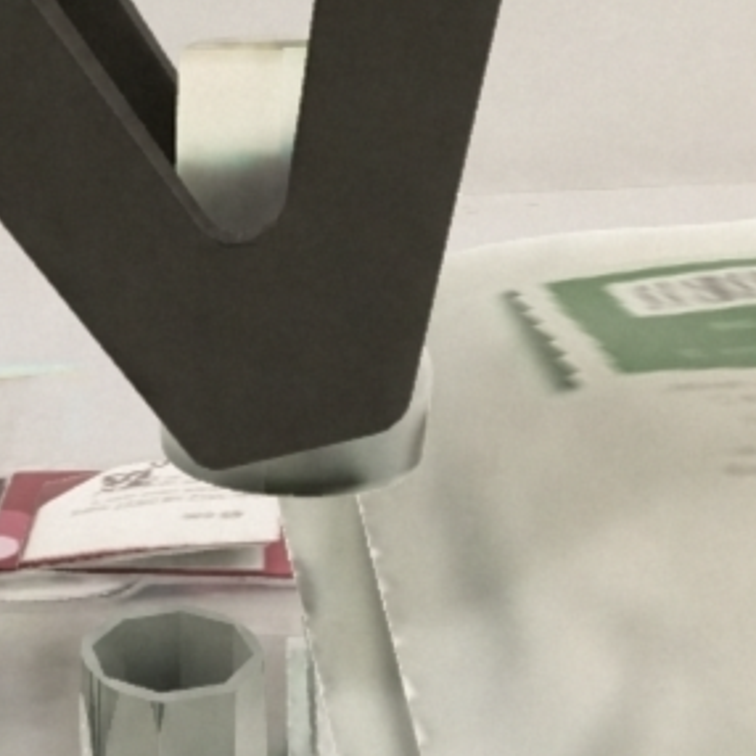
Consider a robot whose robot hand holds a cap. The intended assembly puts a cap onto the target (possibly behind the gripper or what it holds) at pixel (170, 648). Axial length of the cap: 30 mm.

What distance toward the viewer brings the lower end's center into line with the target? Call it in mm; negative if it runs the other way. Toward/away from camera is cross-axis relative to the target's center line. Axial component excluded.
-0.6

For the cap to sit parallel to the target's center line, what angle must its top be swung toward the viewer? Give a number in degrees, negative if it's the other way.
+2

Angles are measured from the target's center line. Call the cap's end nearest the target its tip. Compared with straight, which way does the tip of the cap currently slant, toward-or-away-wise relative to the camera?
Toward the camera
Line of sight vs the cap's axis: 71°
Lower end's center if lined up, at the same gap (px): [168, 452]
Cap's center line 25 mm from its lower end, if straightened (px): [302, 111]
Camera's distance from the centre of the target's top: 10.9 cm
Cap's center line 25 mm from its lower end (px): [303, 110]
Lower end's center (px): [288, 453]
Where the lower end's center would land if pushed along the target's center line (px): [279, 653]

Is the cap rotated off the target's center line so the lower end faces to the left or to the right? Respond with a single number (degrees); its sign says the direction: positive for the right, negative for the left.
0
